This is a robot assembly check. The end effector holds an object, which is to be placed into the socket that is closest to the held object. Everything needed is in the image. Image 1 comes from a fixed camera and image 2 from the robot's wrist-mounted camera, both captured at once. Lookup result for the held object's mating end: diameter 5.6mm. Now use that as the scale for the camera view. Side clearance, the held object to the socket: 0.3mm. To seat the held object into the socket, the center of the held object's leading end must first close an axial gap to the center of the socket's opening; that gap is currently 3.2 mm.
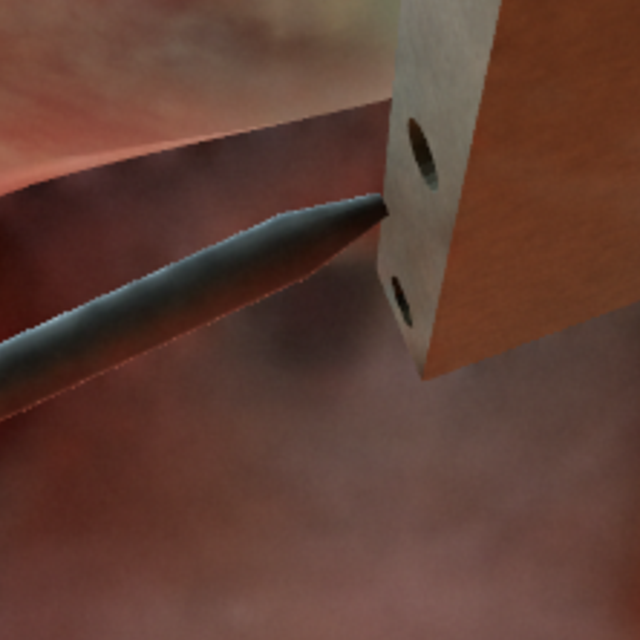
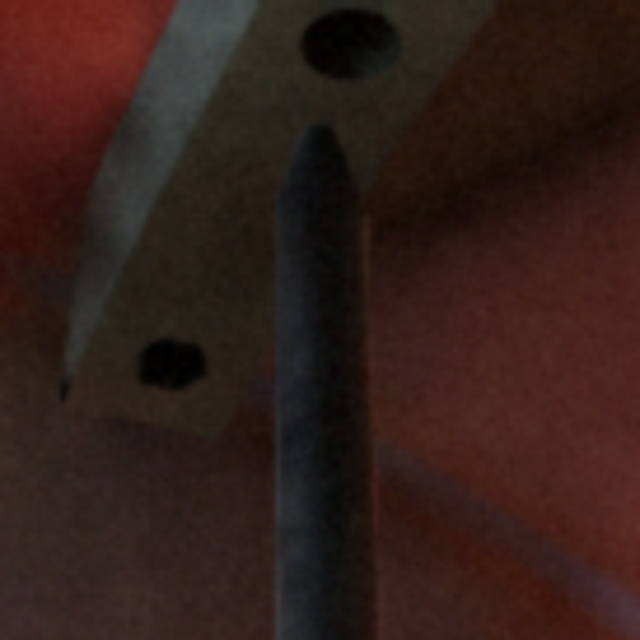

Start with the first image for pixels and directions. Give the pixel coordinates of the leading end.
(384, 204)
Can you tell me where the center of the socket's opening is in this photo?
(422, 154)
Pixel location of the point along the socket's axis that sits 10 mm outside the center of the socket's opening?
(303, 195)
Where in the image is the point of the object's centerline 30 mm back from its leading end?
(41, 359)
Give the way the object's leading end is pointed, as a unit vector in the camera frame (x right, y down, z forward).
[0.91, -0.40, 0.14]
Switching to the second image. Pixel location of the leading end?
(319, 133)
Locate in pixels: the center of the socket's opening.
(351, 45)
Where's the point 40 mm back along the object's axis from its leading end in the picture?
(318, 583)
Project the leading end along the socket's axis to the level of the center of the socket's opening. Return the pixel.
(319, 110)
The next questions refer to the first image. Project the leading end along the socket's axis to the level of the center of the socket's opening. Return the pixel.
(420, 191)
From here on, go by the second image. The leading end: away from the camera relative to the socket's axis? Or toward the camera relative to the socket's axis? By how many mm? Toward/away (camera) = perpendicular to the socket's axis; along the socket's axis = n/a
away, 5.7 mm
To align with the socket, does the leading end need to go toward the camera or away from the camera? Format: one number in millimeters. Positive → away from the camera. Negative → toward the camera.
-5.7
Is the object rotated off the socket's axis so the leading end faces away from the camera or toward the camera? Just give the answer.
toward
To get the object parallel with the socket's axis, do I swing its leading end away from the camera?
yes
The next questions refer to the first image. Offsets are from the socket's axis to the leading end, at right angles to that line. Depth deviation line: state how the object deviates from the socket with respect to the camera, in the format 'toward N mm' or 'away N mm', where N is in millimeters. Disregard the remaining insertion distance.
away 5.4 mm
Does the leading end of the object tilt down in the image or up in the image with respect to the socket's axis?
up
